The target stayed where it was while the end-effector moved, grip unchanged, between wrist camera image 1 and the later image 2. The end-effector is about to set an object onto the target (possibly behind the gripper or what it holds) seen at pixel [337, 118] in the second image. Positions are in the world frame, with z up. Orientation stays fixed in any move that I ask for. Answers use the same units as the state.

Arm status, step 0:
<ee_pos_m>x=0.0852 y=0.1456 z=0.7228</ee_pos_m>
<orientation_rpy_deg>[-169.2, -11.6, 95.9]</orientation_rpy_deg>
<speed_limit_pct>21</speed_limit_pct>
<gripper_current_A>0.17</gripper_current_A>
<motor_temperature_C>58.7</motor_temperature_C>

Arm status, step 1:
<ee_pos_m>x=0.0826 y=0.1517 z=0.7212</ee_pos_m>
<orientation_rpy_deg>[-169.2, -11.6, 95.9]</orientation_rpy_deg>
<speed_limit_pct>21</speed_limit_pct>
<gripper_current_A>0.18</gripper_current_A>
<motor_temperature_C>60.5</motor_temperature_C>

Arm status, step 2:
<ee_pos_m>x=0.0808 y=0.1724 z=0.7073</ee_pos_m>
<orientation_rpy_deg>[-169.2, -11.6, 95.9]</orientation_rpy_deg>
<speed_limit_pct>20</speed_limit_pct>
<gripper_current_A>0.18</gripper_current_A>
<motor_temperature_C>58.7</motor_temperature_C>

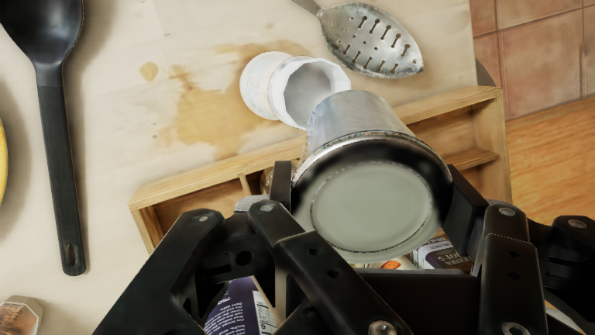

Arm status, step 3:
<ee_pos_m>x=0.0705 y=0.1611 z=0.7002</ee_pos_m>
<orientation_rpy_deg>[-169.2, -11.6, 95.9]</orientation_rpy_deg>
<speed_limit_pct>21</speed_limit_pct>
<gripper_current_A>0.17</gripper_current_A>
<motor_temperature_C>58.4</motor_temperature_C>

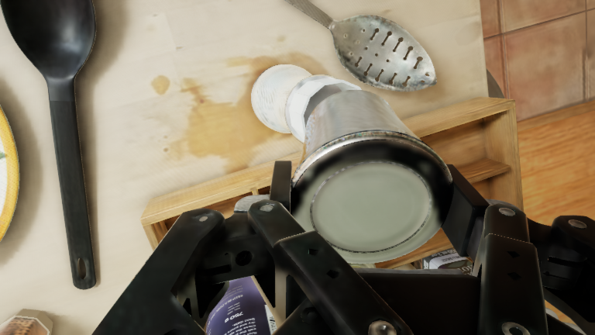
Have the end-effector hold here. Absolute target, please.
x=0.0705 y=0.1611 z=0.7002

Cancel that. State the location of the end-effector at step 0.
x=0.0852 y=0.1456 z=0.7228
